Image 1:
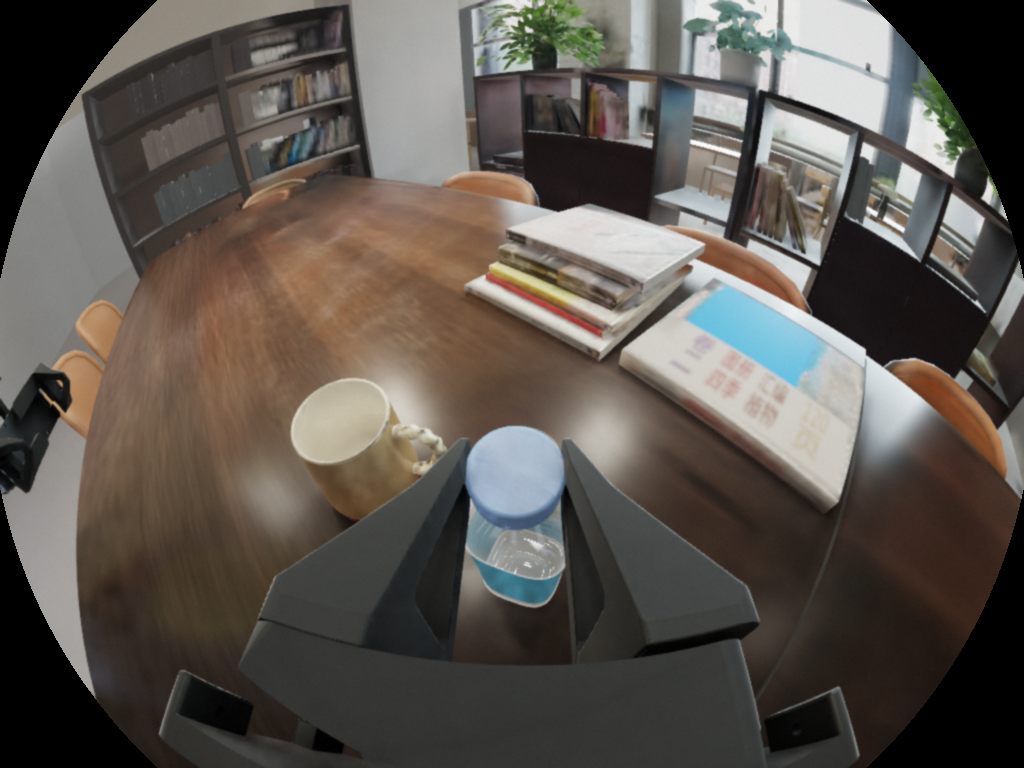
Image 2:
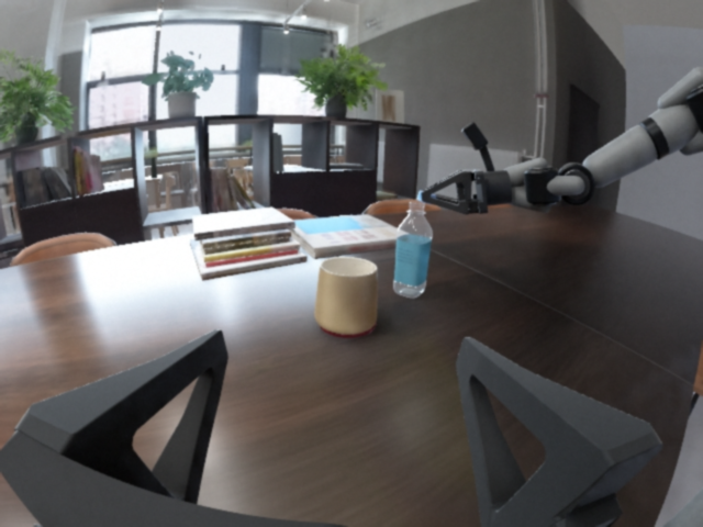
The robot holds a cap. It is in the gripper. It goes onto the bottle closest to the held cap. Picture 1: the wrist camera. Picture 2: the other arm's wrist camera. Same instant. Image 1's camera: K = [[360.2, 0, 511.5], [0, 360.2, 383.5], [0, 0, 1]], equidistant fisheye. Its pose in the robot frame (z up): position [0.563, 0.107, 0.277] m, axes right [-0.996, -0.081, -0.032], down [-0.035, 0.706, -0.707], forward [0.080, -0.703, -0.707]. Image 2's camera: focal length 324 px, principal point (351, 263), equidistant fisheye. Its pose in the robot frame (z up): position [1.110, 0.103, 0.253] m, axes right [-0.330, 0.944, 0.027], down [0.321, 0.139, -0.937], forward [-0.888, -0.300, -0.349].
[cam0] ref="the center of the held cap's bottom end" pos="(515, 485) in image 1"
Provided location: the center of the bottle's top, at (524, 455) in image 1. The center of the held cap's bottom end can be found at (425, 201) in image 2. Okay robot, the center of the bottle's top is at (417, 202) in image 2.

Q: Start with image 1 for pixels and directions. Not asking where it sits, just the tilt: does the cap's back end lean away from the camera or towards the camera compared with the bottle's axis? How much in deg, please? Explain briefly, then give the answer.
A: Lower end at (515, 485)
10 mm back along its center line: (515, 476)
If it were straight, that would be at (515, 470)
The difference has a component of 5.4 px towards the camera
At about 2.75 px/mm, that's 5.4 / 2.75 = 2.0 mm
Its back end leans asin(2.0 / 10) = 12° that way, so its lower end points away from the camera
So: towards, 12 degrees
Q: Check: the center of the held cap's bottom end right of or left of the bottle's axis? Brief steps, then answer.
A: Lower end at (515, 485), bottle at (524, 455)
Gap along the axis ≈ 2.9 mm
Pushed straight on, it lands at (516, 489)
Its miss has a component of 9.0 px left
Scale that way ≈ 2.85 px/mm
Offset = 9.0 / 2.85 = 3.2 mm
So: left
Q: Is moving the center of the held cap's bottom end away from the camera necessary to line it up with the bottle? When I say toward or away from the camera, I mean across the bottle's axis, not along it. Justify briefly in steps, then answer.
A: Image 1: lower end at (515, 485), bottle at (524, 455)
Image 2: lower end at (425, 201), bottle at (417, 202)
Let g be the gap along the axis, d the offset away from image 1's camera, and s the offset to the right in image 1
s ≈ -3.1 mm
In image 1 it looks -10.3 mm out along the axis: 0.55 g + 0.83 d + 0.02 s = -10.3
In image 2 it looks 2.3 mm out along the axis: 0.99 g + 0.01 d + 0.16 s = 2.3
Solving: g = 3.0 mm, d = -14.3 mm
So: yes
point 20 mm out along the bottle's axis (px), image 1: (523, 420)
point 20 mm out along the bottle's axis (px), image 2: (418, 190)
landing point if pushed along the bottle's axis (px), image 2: (425, 203)
